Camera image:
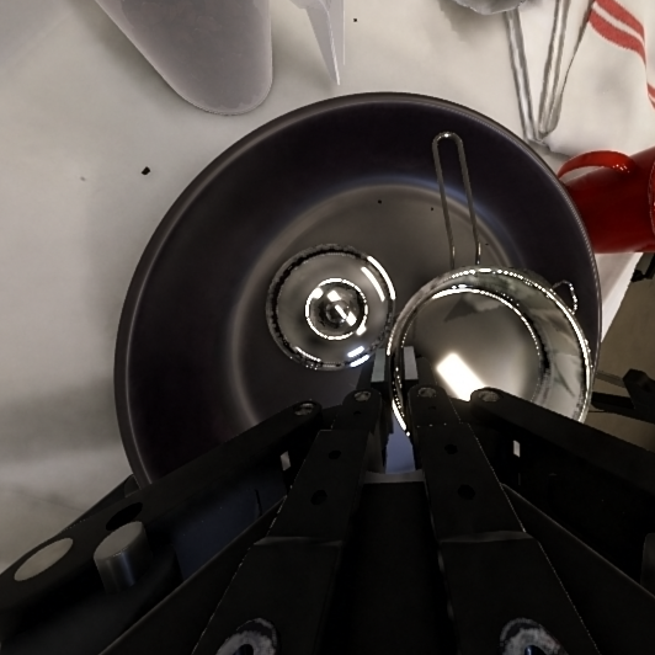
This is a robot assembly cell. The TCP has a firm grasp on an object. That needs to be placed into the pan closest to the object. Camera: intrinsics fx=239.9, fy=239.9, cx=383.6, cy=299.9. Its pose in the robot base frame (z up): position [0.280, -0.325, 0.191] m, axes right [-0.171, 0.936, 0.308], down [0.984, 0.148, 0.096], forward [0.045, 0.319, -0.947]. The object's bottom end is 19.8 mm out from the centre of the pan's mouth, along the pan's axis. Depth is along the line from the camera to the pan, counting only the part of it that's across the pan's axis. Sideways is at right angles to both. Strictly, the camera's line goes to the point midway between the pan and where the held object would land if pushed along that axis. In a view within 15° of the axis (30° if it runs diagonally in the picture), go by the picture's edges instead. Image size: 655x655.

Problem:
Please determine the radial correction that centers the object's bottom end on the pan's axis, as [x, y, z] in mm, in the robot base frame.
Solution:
[10.7, -8.2, 0.0]
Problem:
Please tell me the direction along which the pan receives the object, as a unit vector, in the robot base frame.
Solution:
[0.00, 0.00, -1.00]
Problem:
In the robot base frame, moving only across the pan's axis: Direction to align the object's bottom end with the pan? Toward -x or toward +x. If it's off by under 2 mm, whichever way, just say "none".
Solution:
+x
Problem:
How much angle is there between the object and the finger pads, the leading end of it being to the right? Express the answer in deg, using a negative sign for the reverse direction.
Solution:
-6.7
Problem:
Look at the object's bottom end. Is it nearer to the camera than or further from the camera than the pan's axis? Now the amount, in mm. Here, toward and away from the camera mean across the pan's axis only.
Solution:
Further, 3.5 mm
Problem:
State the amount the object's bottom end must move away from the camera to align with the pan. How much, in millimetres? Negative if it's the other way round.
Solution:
-3.5
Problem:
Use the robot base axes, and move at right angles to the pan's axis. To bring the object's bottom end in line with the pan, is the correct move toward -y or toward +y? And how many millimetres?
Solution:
-y, 8.2 mm
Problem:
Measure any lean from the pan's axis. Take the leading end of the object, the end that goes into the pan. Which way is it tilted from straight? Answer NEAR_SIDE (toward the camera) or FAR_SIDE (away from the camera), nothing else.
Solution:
FAR_SIDE
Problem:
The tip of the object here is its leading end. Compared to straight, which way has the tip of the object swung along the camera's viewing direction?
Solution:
Away from the camera
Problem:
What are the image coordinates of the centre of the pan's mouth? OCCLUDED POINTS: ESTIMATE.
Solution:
[436, 366]
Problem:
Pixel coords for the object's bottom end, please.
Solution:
[470, 361]
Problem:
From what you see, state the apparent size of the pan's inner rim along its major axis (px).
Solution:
503 px
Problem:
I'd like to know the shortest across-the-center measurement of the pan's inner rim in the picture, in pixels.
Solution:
443 px
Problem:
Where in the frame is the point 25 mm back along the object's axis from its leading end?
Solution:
[491, 367]
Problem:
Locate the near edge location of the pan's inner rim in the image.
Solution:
[184, 220]
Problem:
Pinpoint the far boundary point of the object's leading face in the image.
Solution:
[537, 400]
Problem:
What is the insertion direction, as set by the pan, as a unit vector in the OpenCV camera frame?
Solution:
[-0.31, -0.10, 0.95]
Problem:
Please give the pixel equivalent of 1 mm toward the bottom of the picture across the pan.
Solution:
1.6
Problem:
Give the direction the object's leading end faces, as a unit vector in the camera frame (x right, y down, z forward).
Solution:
[-0.04, 0.12, 0.99]
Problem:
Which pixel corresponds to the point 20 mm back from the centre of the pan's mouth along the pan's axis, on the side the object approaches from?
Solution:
[454, 378]
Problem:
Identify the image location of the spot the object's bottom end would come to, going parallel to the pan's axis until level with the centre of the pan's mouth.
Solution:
[450, 350]
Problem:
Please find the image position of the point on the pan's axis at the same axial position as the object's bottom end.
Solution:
[454, 378]
